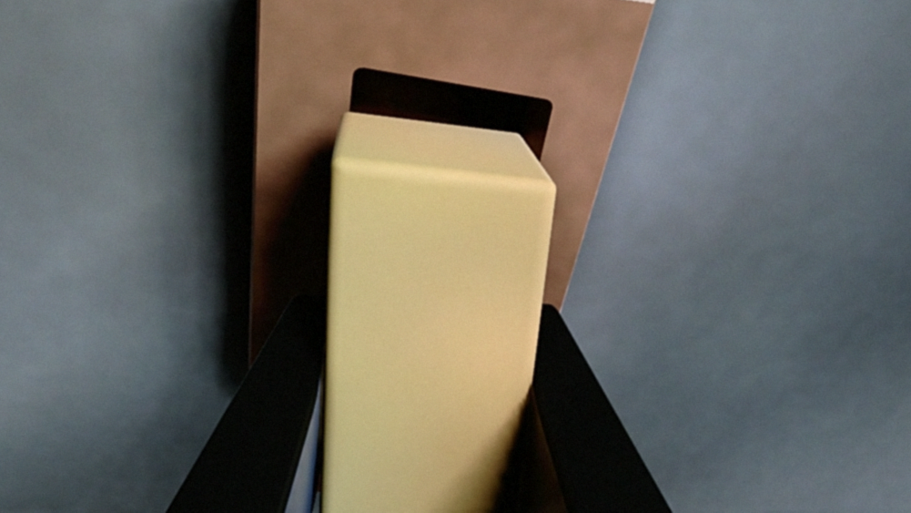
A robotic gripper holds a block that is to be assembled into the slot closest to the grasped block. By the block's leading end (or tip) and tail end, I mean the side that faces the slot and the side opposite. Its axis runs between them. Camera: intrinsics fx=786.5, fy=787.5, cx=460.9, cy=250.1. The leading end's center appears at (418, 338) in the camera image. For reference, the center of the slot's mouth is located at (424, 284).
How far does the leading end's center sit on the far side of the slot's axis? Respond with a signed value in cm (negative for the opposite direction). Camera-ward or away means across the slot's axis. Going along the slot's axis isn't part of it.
0.0
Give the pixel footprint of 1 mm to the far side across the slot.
5.4
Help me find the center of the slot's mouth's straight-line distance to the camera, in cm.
11.5 cm
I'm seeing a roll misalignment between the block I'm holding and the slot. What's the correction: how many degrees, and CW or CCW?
3° CW
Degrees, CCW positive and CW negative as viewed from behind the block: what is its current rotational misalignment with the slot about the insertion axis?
3°
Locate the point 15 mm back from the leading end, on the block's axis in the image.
(424, 399)
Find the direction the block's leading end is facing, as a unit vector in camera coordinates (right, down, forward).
[-0.10, -0.37, 0.92]
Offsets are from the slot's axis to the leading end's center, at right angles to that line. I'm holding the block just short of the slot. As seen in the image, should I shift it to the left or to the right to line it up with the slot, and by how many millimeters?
To the right, 2 mm
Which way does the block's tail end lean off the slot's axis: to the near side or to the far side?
Near side
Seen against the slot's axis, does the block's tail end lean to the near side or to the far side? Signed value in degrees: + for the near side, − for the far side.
13
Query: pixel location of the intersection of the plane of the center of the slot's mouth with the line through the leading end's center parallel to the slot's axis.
(414, 284)
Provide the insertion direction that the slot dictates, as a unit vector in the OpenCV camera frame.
[-0.10, -0.57, 0.82]
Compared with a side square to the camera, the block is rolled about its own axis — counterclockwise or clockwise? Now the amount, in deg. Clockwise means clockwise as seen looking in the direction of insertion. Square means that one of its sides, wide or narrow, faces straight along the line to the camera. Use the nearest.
Clockwise, 9°
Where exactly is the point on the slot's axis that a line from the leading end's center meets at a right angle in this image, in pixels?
(430, 338)
